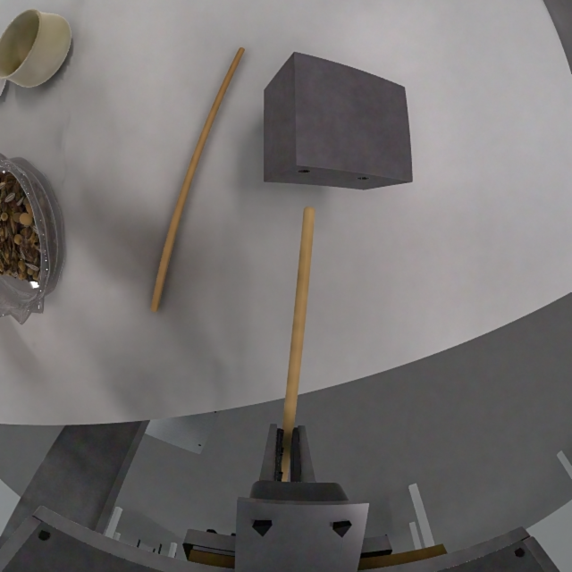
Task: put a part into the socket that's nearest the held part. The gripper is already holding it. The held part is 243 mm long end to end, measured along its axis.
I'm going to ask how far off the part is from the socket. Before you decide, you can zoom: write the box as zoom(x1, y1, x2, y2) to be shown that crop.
zoom(240, 150, 390, 300)
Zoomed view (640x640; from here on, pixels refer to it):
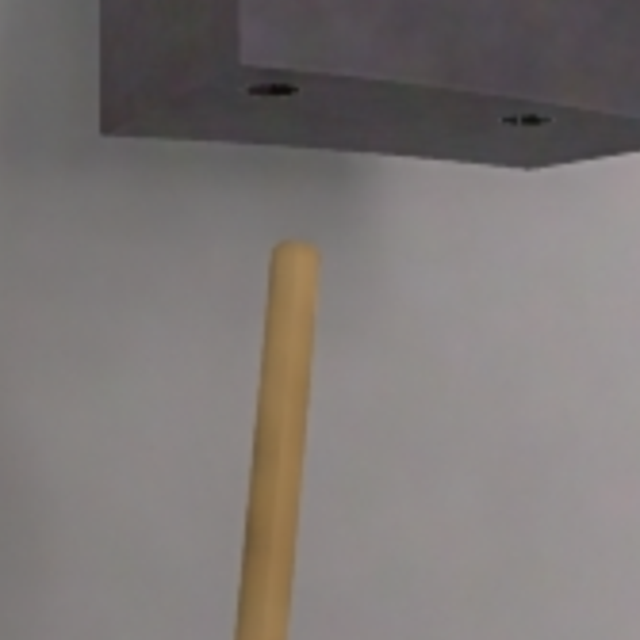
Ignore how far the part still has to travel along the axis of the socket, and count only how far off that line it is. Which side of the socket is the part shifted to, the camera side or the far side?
The camera side, 7.0 mm.
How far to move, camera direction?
7.0 mm away from the camera.
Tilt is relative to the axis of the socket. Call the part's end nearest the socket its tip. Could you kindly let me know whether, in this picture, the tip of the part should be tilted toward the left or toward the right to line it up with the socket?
The tip should be tilted toward the left.
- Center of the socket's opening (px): x=271, y=90
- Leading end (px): x=296, y=242
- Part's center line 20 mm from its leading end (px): x=279, y=442
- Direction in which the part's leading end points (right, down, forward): [0.08, -0.97, -0.24]
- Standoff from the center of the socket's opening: 16.8 mm
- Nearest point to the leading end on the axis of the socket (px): x=273, y=248
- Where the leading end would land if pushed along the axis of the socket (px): x=294, y=76
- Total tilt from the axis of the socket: 6 degrees
